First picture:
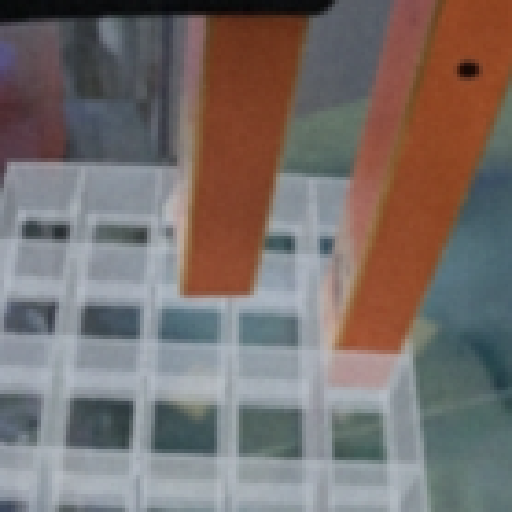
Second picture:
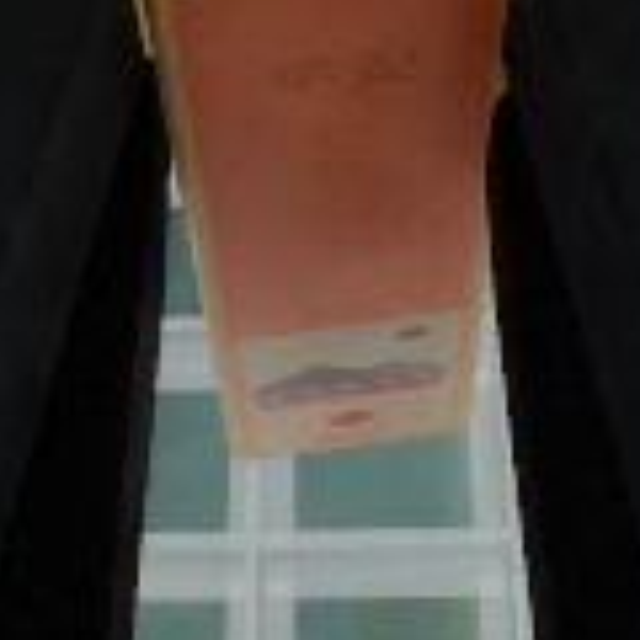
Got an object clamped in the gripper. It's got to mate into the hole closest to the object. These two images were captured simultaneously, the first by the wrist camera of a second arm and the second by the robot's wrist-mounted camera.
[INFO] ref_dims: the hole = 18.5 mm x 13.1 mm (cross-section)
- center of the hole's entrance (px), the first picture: (192, 294)
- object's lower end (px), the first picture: (211, 254)
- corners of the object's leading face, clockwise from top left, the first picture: (172, 213), (241, 212), (254, 298), (179, 299)
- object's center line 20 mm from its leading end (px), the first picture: (224, 162)
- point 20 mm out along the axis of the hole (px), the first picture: (199, 208)
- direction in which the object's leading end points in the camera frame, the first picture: [-0.08, 0.53, 0.84]
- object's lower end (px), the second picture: (342, 359)
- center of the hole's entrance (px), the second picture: (380, 424)
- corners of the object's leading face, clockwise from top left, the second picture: (217, 291), (445, 259), (472, 431), (231, 466)
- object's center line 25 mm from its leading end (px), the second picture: (337, 248)
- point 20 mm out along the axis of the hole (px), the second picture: (377, 353)
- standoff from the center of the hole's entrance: 7 mm
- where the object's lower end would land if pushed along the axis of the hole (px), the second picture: (344, 384)
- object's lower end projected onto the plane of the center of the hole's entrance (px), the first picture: (209, 282)
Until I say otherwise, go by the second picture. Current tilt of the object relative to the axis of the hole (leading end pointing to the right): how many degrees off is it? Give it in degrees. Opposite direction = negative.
-1
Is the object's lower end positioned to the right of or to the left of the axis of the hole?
left
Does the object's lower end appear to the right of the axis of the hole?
no
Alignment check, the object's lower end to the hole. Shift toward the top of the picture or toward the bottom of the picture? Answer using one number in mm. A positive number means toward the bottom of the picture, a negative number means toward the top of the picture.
3
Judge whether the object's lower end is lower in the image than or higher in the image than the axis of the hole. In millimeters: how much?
higher, 3 mm
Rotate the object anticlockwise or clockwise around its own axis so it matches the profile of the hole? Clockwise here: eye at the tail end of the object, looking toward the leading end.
clockwise
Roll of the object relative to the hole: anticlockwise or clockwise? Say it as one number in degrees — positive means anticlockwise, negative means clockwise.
7
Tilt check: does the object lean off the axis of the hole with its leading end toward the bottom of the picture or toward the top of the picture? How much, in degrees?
down, 1°
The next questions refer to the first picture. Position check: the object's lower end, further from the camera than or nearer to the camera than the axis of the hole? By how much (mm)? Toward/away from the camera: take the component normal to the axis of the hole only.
further, 3 mm
